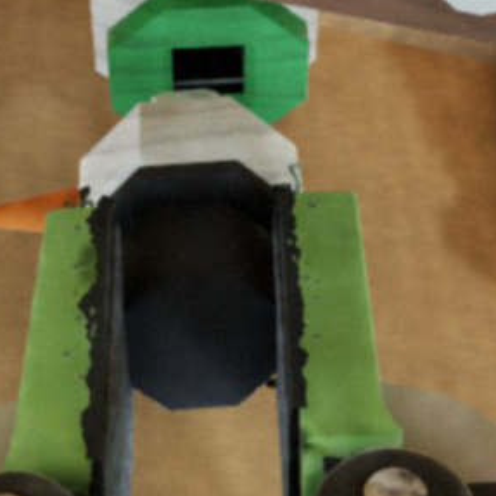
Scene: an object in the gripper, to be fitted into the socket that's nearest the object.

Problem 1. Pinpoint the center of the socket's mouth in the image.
(209, 78)
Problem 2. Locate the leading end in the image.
(186, 108)
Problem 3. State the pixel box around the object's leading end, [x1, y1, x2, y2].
[156, 83, 214, 133]
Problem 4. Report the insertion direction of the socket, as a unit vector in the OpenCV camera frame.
[-0.07, -0.66, 0.74]
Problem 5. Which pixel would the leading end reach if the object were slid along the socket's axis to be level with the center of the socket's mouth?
(184, 76)
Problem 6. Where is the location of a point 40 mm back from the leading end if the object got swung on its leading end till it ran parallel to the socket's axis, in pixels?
(202, 397)
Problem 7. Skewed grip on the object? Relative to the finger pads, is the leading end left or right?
Left
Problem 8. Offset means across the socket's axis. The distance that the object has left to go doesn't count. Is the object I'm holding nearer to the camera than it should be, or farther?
It's nearer than it should be.
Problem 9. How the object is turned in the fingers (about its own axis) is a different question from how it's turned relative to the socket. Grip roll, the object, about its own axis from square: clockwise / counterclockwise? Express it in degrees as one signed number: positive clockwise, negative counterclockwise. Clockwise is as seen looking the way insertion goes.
-1
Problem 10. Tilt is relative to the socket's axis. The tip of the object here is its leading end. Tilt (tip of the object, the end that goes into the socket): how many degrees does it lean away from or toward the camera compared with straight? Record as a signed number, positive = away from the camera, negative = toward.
16°
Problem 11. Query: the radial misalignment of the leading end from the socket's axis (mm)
3 mm
